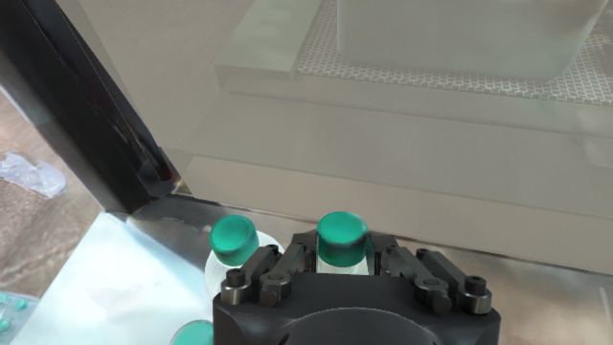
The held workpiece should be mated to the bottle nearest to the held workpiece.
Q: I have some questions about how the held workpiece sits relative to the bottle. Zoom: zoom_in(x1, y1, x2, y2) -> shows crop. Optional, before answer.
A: zoom_in(290, 200, 390, 300)
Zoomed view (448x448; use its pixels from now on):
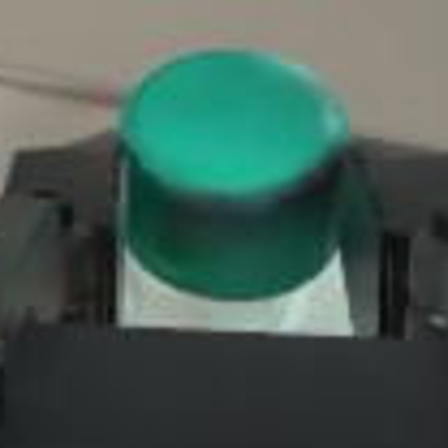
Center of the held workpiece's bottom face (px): (229, 215)
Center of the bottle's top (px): (201, 219)
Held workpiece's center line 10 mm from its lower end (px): (232, 162)
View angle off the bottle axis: 27.9°
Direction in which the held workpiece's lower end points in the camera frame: [0.01, 0.81, 0.58]
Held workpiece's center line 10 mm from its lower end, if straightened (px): (230, 178)
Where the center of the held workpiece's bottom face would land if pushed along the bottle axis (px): (228, 236)
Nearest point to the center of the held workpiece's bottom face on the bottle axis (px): (202, 198)

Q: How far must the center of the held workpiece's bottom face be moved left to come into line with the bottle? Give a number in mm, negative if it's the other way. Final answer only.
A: 3.7

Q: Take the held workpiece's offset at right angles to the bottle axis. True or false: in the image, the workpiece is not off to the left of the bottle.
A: True

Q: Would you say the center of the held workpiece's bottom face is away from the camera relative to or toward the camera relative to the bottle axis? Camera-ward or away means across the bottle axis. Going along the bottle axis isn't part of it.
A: Toward

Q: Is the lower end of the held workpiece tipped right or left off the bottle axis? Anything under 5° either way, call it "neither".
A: neither

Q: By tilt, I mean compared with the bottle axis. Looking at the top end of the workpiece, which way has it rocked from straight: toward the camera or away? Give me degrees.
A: Away from the camera, 15.2°
